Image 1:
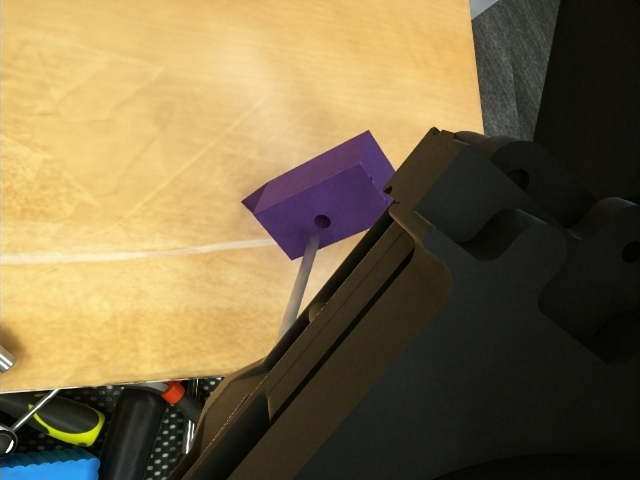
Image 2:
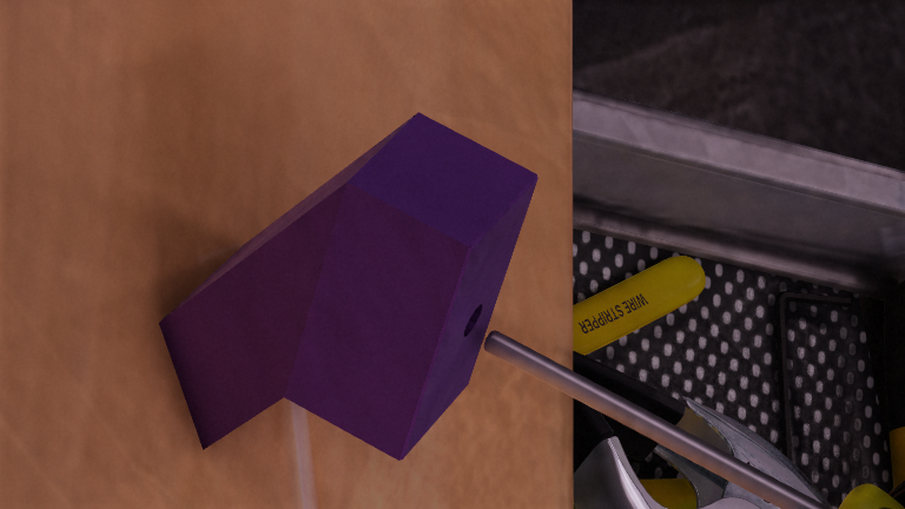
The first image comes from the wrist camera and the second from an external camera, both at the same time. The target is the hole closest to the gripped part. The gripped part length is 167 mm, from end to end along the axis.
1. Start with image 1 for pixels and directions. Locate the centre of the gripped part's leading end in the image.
(315, 236)

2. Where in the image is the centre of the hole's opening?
(322, 221)

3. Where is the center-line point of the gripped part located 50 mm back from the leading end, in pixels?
(290, 318)

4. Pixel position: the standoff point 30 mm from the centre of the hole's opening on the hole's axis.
(308, 267)

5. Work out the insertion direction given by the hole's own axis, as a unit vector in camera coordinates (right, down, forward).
[0.19, -0.62, 0.76]

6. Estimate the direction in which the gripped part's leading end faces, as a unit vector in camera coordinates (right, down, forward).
[0.18, -0.60, 0.78]

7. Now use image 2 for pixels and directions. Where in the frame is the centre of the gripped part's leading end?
(487, 338)

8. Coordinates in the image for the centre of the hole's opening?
(473, 320)

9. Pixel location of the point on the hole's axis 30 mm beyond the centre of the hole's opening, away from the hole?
(604, 391)

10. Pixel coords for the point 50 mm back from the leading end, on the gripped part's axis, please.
(706, 454)

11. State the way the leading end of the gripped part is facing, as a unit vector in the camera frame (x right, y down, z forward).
[-0.86, -0.45, 0.24]

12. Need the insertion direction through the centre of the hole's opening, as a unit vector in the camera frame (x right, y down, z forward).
[-0.86, -0.46, 0.22]

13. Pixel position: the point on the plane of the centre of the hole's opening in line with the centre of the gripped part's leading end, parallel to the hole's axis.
(474, 331)

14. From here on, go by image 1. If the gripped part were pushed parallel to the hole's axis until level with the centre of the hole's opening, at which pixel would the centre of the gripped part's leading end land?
(317, 232)

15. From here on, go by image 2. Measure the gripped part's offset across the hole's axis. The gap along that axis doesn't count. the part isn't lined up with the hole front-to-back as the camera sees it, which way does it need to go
forward, toward the camera

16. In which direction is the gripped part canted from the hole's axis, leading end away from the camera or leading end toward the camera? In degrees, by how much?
Away, 1°
